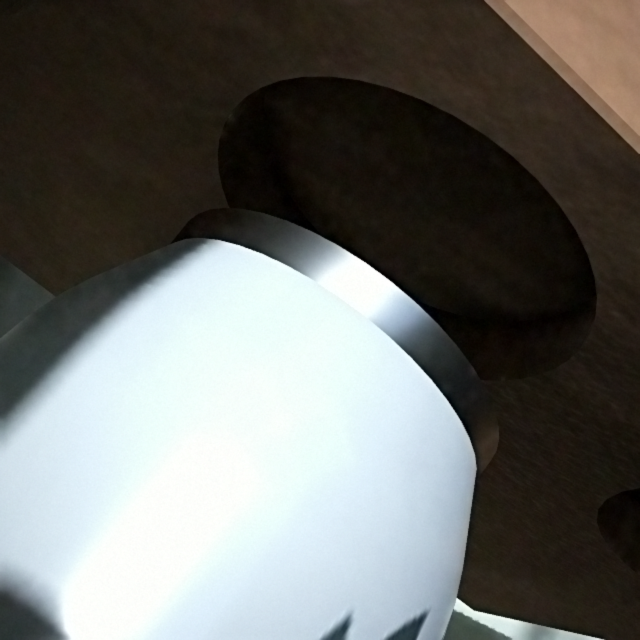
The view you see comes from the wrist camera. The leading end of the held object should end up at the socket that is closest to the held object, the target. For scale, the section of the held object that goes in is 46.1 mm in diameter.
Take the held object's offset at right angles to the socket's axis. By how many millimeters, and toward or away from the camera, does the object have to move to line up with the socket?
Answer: 3.2 mm toward the camera.
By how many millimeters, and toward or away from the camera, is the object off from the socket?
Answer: 3.2 mm away from the camera.
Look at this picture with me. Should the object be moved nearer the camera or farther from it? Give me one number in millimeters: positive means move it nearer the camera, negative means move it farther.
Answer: +3.2 mm
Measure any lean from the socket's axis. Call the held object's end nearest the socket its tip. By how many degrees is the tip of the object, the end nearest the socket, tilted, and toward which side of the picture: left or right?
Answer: 5° to the right
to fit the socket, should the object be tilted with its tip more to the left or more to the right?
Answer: left
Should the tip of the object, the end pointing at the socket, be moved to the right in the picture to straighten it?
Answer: No
